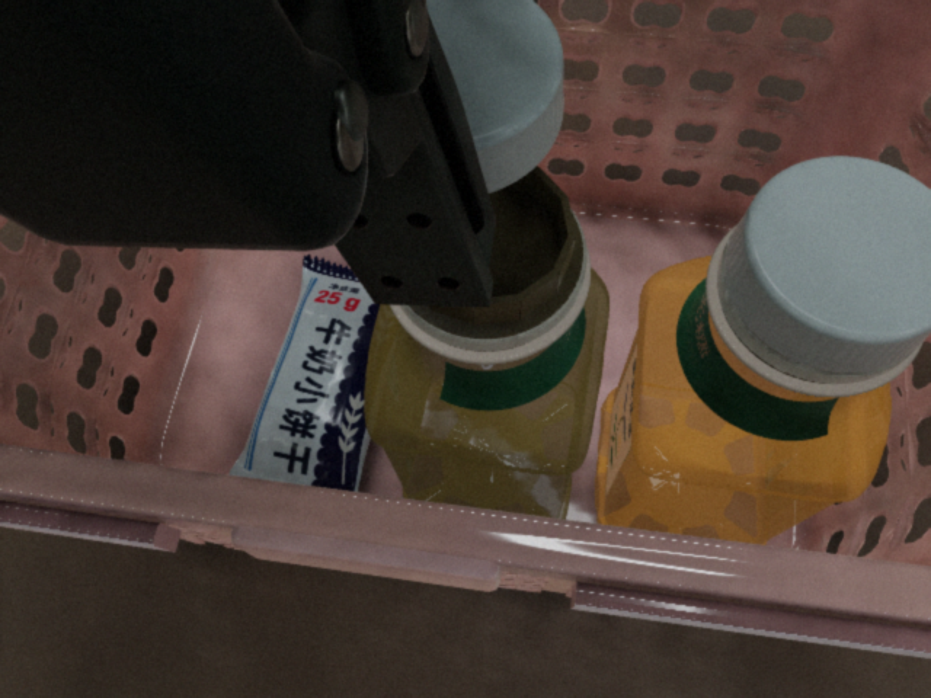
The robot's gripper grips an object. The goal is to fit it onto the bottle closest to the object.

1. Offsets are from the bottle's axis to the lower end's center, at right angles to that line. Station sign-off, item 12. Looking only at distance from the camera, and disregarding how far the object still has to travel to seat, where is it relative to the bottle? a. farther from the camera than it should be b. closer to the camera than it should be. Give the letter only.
a
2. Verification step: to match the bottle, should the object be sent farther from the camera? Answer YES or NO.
NO
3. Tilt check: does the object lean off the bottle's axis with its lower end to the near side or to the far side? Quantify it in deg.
near side, 1°
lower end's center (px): [452, 109]
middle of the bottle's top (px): [485, 225]
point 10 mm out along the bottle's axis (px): [484, 194]
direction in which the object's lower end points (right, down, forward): [0.06, 0.42, 0.91]
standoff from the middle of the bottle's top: 14 mm
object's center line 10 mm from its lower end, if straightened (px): [448, 68]
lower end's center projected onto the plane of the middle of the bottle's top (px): [456, 159]
